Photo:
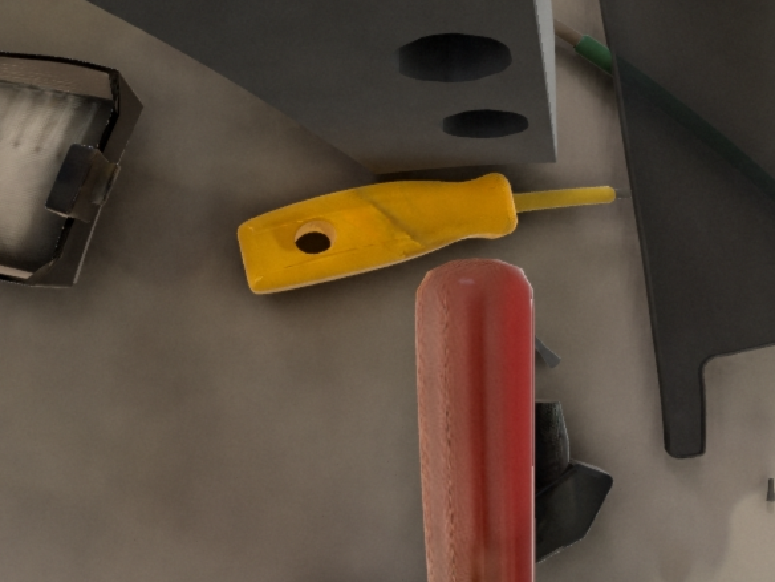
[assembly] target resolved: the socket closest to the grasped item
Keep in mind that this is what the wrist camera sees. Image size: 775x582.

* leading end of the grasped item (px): (475, 258)
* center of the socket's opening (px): (451, 59)
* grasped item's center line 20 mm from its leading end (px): (477, 388)
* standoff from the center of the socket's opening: 34.1 mm
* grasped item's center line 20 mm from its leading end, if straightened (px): (477, 388)
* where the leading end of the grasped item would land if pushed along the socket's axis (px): (474, 55)
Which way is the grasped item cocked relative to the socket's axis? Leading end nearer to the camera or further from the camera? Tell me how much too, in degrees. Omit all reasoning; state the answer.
0 degrees
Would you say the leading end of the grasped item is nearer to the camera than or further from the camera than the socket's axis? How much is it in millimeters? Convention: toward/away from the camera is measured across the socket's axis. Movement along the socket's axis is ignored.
1.5 mm nearer
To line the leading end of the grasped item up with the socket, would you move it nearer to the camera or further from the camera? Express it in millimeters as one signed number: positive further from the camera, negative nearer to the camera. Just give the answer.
1.5
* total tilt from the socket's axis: 0 degrees
